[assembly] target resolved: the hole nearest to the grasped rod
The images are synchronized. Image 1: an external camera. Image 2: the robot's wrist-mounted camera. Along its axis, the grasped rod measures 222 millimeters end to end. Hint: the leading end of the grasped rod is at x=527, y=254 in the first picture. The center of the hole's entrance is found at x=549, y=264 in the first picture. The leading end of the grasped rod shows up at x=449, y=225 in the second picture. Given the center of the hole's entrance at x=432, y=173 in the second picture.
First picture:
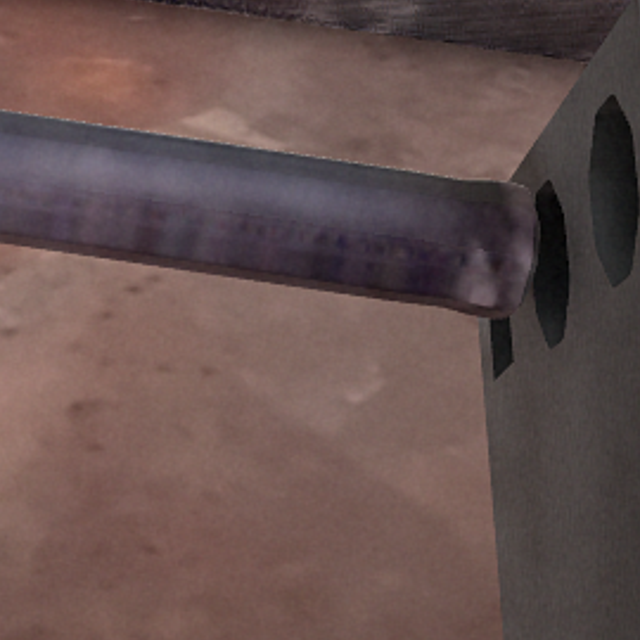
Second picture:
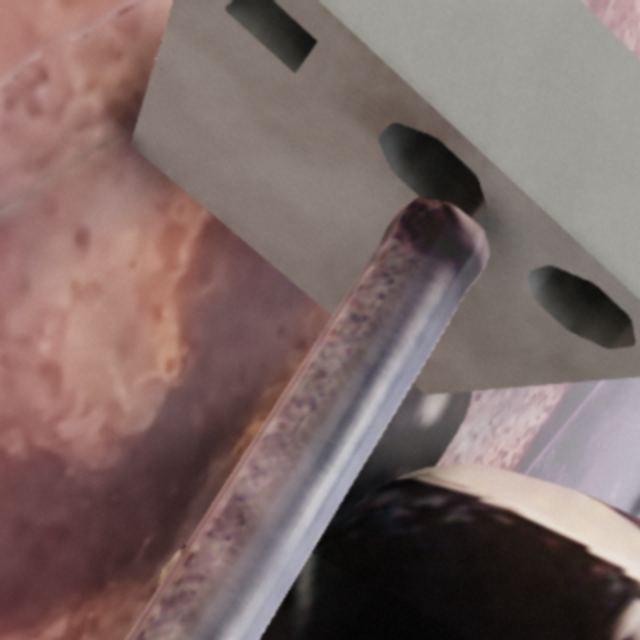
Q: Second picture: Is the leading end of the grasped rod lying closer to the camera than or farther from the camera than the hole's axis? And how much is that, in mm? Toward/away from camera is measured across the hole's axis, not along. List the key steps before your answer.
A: The second picture: leading end at x=449, y=225, hole at x=432, y=173
The first picture: leading end at x=527, y=254, hole at x=549, y=264
Let g be the gap along the axis, d the offset away from the second picture's camera, and s the offset to the right in the second picture
s ≈ 5.5 mm
In the second picture it looks 3.4 mm out along the axis: 0.92 g + 0.4 d - 0.01 s = 3.4
In the first picture it looks -0.9 mm across the axis (down is positive): 0.92 d - 0.39 s = -0.9
Solving: g = 3.2 mm, d = 1.4 mm
So: Farther, 1.4 mm

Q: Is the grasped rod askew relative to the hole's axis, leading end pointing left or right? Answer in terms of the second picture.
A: Left

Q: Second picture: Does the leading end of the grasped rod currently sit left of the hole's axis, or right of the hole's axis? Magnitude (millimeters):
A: Right, 5.5 mm

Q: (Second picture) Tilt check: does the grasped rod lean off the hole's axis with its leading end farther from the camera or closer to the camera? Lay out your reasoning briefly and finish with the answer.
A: If it were straight, the grasped rod would be seen about 68° from end-on
It's seen about 60° from end-on
Its back end leans 68 - 60 = 8° closer to the camera, so its leading end points farther from the camera
So: Farther
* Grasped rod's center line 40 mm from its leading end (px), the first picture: x=106, y=192
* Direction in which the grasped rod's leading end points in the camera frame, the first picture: [0.99, 0.15, 0.00]
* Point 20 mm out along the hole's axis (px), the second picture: x=333, y=301
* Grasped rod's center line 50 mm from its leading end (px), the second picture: x=233, y=573
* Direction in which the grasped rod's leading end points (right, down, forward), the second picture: [0.50, -0.82, 0.27]
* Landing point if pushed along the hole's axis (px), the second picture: x=464, y=204
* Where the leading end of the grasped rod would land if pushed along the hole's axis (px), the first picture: x=562, y=254

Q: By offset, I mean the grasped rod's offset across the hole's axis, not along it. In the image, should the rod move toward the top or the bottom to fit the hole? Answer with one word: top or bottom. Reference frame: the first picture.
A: bottom

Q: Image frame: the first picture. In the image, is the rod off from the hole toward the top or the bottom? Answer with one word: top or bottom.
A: top

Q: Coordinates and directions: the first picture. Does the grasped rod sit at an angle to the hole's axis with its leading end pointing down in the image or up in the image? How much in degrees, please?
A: Down, 10 degrees

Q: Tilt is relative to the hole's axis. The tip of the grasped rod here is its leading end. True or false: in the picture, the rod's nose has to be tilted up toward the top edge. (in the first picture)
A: True
